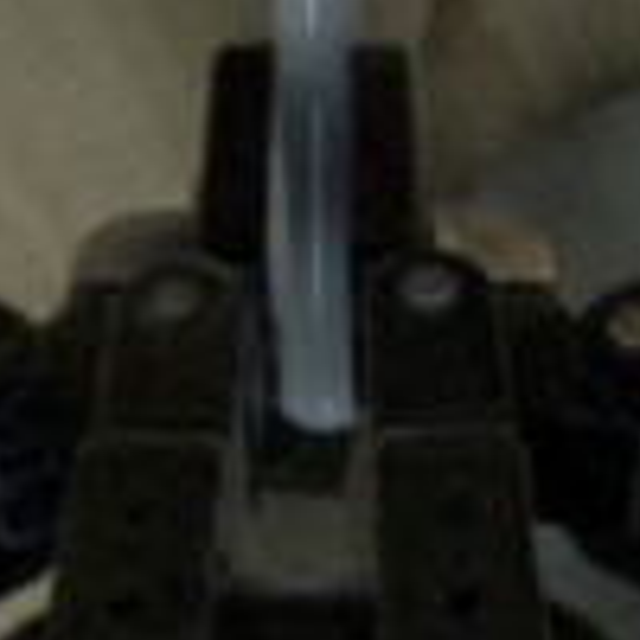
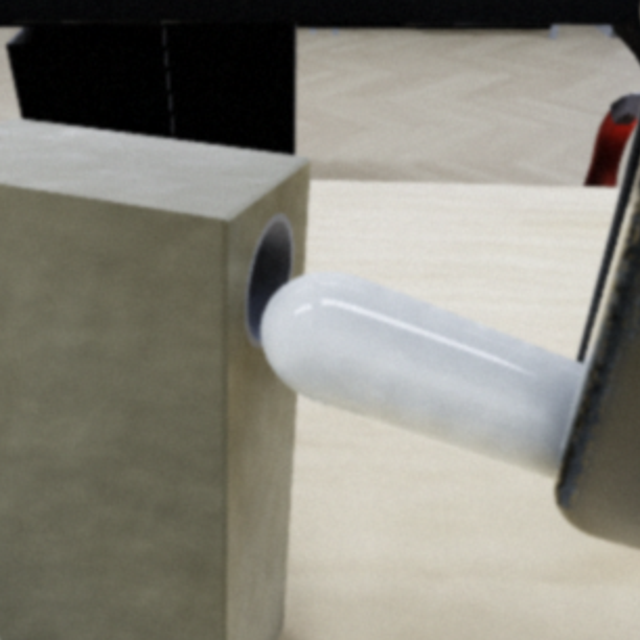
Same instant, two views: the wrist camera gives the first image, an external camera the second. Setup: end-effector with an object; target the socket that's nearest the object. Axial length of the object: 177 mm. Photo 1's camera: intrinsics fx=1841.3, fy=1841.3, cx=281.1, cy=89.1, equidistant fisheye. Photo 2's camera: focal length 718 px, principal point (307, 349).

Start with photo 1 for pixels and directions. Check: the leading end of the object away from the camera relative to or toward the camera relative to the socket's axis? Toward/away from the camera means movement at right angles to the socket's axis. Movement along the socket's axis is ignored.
Toward

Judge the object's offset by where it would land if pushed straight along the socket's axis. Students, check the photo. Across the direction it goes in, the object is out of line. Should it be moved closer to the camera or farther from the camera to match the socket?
Farther

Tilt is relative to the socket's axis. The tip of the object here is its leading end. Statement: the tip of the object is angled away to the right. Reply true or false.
false

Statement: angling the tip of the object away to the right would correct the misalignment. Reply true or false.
true

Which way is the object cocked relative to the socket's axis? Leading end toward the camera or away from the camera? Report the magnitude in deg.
Toward, 6.4 degrees

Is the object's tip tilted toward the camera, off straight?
Yes.

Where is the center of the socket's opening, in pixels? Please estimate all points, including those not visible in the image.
(253, 430)

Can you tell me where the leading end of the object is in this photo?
(323, 421)

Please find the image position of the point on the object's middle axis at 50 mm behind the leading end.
(316, 53)

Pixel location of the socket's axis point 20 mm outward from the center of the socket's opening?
(232, 311)

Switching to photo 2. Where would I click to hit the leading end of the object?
(266, 312)

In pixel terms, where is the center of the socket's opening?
(271, 281)

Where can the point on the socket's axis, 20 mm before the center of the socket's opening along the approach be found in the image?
(448, 312)

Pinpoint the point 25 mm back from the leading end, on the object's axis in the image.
(510, 399)

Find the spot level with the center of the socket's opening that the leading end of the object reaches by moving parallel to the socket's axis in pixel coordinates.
(240, 307)

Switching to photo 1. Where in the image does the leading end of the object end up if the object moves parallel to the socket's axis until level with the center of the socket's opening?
(326, 437)

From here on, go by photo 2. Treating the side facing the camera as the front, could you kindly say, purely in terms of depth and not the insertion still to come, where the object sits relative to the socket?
In front of it

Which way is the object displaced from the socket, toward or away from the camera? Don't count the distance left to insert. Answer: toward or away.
toward
